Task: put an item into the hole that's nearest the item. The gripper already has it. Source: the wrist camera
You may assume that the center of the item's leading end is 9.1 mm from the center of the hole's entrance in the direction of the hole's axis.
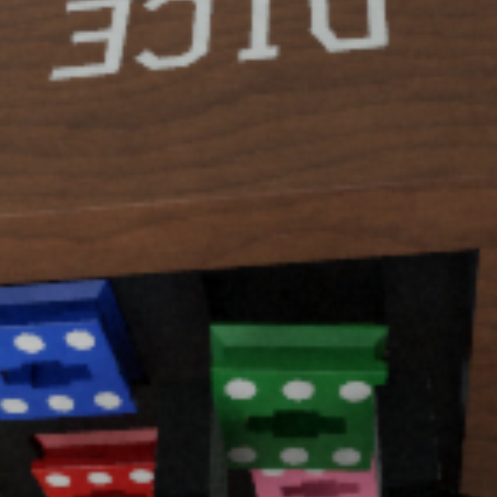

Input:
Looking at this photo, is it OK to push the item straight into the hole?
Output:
Not yet. Tilt the item's tail end 3 degrees away from the viewer, pivoting on its leading end. Twist it 8 degrees anticlockwise, as seen from its tail end. Then push it straight in.

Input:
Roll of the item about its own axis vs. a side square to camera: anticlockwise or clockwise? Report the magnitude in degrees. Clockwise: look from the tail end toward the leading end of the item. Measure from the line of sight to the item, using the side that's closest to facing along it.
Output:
2 degrees clockwise

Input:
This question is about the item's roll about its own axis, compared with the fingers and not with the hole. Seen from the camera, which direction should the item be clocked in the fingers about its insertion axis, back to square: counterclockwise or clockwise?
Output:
counterclockwise

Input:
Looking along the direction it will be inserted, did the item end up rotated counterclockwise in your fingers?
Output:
No

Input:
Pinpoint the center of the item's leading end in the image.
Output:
(296, 369)

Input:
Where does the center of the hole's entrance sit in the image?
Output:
(299, 324)

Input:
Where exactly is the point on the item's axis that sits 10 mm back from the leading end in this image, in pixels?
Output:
(296, 419)

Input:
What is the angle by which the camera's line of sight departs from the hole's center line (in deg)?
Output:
50

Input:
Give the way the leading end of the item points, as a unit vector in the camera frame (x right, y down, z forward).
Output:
[0.02, -0.80, 0.60]

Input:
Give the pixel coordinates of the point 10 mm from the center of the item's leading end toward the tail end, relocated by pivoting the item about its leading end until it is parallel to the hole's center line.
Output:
(295, 421)

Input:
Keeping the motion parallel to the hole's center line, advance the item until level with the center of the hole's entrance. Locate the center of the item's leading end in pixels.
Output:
(296, 324)

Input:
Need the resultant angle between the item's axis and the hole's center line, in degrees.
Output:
3
